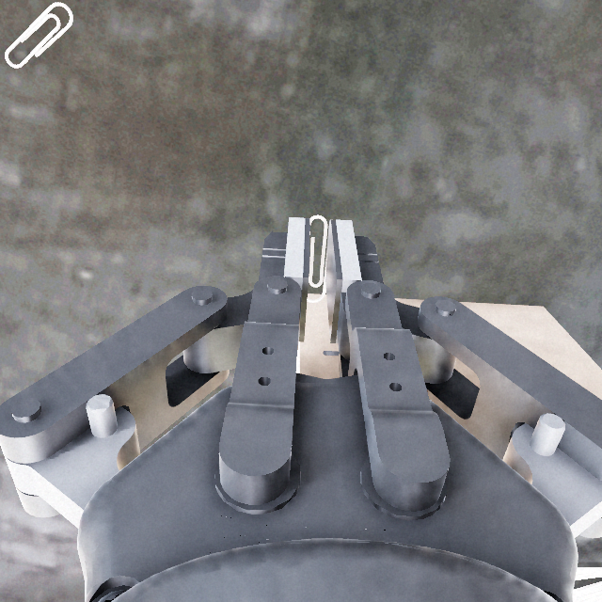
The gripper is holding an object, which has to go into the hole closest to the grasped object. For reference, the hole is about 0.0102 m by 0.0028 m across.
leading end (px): (312, 302)
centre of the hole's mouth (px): (340, 353)
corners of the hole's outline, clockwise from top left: (324, 350), (355, 352), (356, 356), (325, 355)
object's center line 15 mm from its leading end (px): (316, 258)
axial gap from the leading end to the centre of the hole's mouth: 13 mm
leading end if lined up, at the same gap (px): (344, 317)
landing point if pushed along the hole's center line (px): (309, 337)
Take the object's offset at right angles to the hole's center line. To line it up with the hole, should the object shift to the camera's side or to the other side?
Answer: the camera's side
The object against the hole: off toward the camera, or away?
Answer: away
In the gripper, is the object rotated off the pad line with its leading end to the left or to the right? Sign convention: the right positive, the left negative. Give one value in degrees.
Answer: -2
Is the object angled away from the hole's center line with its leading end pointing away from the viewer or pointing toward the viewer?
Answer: toward
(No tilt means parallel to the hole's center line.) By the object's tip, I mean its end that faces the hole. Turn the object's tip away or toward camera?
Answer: away
